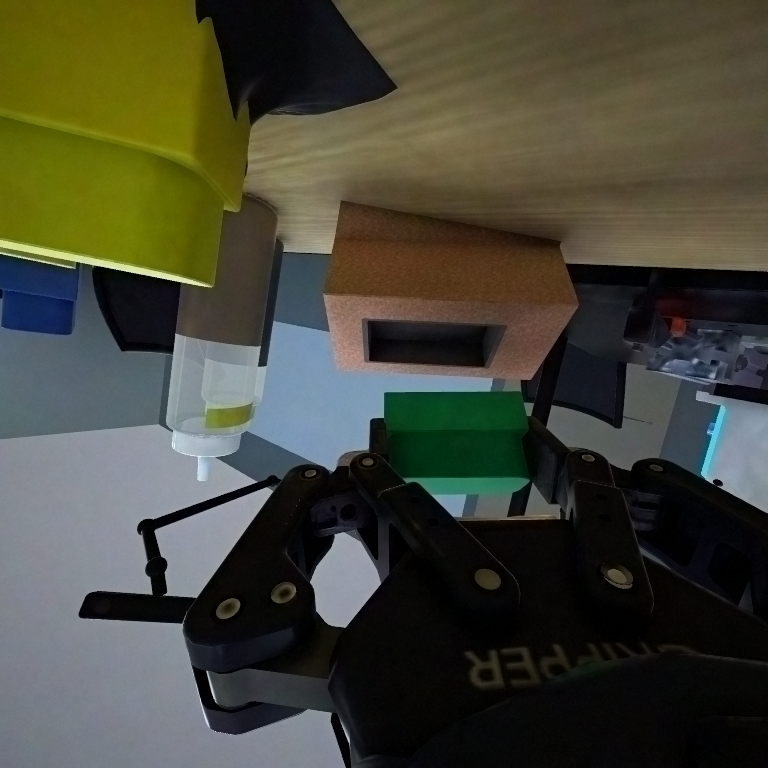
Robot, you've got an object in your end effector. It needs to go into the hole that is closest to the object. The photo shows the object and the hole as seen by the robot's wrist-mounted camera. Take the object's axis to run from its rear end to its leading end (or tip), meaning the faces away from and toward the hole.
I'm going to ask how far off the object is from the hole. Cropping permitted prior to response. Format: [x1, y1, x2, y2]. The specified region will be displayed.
[240, 270, 530, 560]
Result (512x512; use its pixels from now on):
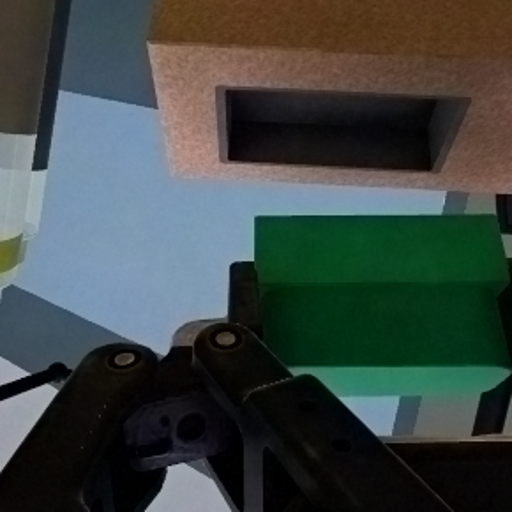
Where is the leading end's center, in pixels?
(366, 242)
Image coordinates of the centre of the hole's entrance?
(335, 133)
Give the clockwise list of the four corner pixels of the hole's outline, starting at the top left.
(224, 89), (461, 100), (431, 171), (227, 161)
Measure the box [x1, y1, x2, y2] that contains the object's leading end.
[254, 214, 497, 267]
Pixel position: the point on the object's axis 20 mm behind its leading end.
(374, 310)
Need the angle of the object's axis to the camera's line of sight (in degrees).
63
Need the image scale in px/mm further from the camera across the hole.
2.2
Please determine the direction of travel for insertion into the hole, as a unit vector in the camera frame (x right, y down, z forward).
[0.06, -0.84, 0.54]
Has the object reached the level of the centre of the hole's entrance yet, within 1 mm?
no
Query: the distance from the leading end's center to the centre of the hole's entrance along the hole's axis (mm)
31.8
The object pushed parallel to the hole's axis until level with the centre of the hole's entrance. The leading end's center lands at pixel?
(362, 152)
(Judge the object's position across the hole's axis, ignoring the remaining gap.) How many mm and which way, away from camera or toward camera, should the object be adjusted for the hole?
9.8 mm toward the camera.
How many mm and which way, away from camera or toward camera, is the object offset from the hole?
9.8 mm away from the camera.
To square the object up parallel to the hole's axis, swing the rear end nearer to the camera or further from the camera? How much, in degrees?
3° nearer
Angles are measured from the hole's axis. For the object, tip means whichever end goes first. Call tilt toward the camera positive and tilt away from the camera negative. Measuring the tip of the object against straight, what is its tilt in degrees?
+3°
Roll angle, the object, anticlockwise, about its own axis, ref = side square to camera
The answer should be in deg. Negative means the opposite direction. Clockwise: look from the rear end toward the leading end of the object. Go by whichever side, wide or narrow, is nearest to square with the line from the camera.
-11
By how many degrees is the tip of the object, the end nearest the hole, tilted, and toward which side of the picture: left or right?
3° to the left
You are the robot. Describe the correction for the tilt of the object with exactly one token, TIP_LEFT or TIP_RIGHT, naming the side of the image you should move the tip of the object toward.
TIP_RIGHT
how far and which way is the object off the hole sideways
7.8 mm right
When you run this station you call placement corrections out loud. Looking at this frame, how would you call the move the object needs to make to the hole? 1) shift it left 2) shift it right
1
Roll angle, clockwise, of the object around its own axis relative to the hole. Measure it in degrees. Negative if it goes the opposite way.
-1
